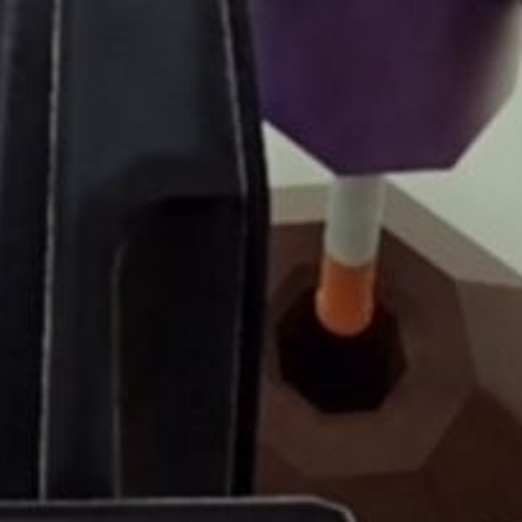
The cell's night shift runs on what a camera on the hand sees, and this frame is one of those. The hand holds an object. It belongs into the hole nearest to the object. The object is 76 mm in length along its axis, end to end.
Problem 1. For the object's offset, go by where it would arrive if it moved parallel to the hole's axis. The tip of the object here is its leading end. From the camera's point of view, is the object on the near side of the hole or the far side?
The near side.
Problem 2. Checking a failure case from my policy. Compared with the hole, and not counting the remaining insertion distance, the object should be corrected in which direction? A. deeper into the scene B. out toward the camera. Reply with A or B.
A
